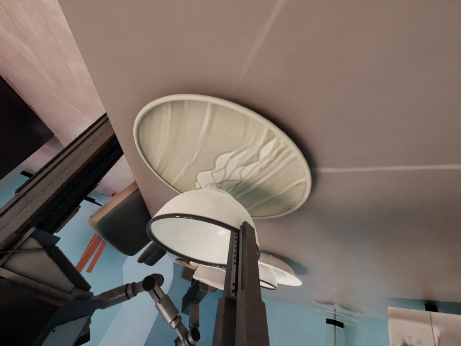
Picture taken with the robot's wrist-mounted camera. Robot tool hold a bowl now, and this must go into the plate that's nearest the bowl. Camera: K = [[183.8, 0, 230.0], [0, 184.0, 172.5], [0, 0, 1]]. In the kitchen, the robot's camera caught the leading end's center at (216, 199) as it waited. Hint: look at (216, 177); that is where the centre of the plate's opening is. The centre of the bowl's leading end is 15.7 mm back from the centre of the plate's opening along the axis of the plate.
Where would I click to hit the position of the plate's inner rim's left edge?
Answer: (137, 144)
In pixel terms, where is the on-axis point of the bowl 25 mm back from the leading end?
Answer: (210, 217)
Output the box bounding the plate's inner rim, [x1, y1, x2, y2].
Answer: [135, 100, 307, 217]
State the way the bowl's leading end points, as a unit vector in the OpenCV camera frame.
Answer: [0.18, -0.72, 0.67]
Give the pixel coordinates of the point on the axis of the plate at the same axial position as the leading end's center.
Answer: (211, 188)
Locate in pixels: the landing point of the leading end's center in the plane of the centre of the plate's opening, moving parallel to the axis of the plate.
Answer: (220, 189)
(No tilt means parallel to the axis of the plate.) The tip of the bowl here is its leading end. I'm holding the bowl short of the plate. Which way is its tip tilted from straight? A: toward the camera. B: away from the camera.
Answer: B
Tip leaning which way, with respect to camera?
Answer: Away from the camera.
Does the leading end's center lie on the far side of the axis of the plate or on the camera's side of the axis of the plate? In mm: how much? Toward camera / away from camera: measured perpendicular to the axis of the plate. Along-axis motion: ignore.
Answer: Unclear from this view: probably between 20 mm to the far side and 30 mm to the far side. A closer look or another angle would help.
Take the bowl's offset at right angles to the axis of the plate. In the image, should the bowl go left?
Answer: Yes
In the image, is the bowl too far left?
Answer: No
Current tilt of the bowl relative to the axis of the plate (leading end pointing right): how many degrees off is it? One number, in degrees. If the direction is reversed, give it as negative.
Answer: -4.9
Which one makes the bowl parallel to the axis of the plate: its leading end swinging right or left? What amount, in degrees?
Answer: 4.9° right
